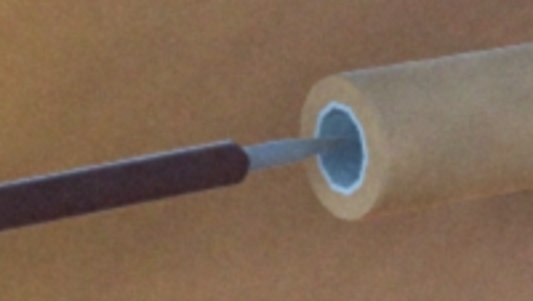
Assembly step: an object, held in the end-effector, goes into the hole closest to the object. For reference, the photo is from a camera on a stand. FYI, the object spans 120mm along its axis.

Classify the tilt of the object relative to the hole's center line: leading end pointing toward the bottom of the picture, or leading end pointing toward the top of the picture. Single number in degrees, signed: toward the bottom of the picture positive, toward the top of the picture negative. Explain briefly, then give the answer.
Leading end at [346, 140]
30 mm back along its center line: [53, 198]
If it were straight, that would be at [50, 191]
The difference has a component of 7.3 px toward the bottom of the picture
At about 12.02 px/mm, that's 7.3 / 12.02 = 0.6 mm
Its tail end leans asin(0.6 / 30) = 1° that way, so its leading end points toward the top of the picture
Answer: -1

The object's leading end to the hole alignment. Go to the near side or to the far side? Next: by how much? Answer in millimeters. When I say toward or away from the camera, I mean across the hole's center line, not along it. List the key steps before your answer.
Leading end at [346, 140], hole at [340, 148]
Gap along the axis ≈ 0.6 mm
Pushed straight in, it lands at [352, 139]
Its miss has a component of 13.0 px to the near side
Scale that way ≈ 6.29 px/mm
Offset = 13.0 / 6.29 = 2.1 mm
Answer: 2.1 mm to the far side

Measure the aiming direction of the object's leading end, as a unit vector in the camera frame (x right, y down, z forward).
[0.84, -0.15, 0.52]

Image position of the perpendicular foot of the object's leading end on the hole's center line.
[334, 149]
